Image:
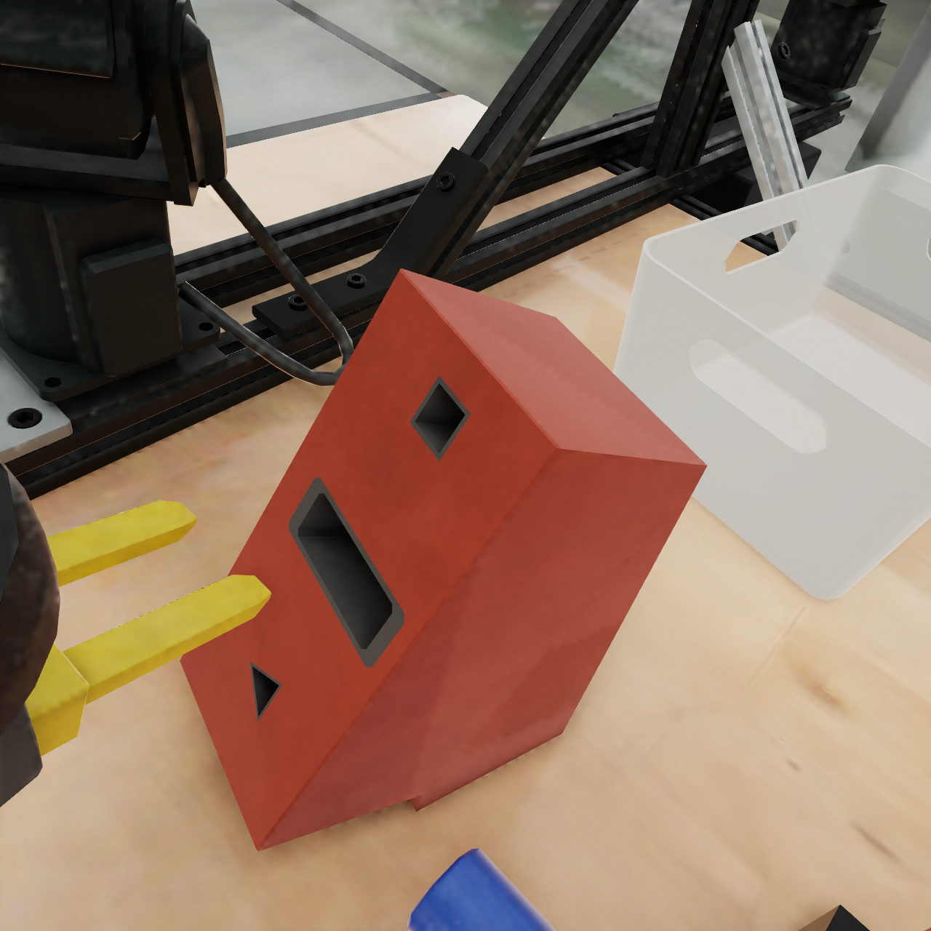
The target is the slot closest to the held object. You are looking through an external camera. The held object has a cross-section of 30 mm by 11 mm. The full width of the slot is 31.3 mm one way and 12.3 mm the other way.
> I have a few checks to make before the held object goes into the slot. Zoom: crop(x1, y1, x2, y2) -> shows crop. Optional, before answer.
crop(0, 270, 560, 830)
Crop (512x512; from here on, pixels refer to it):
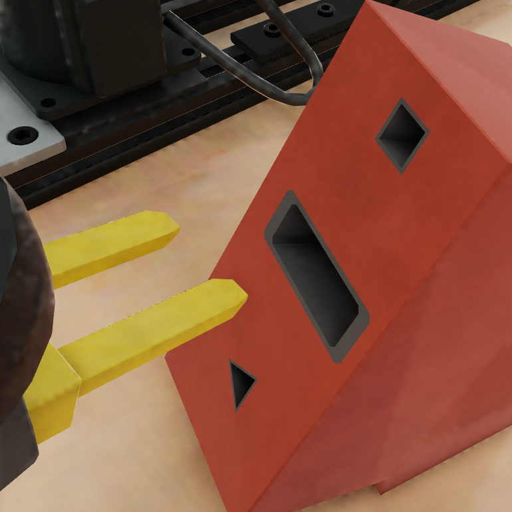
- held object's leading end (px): (205, 255)
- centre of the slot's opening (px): (312, 272)
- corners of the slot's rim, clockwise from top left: (294, 200), (361, 309), (332, 350), (270, 240)
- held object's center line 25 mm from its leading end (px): (74, 309)
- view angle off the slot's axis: 52°
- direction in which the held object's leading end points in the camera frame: [0.57, -0.25, 0.79]
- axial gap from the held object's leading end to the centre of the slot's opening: 27.3 mm
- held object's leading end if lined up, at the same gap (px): (194, 278)
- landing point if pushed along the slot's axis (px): (324, 252)
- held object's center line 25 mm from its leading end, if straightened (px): (60, 259)
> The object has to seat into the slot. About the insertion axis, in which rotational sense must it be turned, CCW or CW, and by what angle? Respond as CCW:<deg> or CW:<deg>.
CW:3
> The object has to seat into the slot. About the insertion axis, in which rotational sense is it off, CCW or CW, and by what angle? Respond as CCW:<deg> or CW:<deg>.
CCW:3
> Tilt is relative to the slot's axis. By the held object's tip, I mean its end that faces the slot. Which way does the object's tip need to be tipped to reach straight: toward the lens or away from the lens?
Toward the lens, by 6°.
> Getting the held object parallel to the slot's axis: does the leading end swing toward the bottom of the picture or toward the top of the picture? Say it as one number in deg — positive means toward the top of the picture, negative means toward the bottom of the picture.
-18
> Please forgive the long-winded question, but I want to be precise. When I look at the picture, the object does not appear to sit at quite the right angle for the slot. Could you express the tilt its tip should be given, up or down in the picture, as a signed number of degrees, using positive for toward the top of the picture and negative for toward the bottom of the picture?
-18°
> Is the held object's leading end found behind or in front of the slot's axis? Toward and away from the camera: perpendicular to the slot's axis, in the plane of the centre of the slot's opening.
in front
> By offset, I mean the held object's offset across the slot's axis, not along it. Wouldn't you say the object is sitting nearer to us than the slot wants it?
Yes
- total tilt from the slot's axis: 19°
